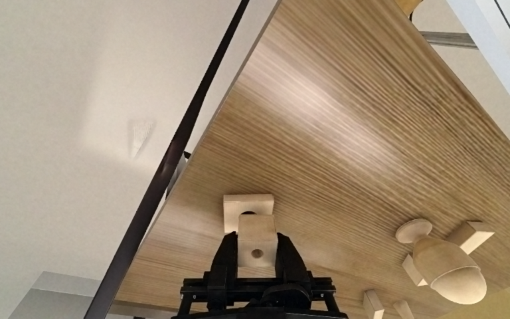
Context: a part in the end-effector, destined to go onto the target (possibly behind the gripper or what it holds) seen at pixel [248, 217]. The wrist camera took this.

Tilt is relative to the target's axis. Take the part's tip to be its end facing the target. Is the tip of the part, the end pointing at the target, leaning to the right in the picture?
Yes
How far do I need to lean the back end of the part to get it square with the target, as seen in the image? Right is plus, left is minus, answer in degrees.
4°
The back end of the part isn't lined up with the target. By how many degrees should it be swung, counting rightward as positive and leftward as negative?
+4°
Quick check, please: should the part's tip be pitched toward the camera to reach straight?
Yes
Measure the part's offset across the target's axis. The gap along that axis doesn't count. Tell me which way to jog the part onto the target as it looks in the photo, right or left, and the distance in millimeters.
Left, 6 millimeters
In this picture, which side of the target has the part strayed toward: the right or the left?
It has strayed toward the right.
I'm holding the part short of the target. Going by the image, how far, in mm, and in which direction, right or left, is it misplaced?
6 mm, right
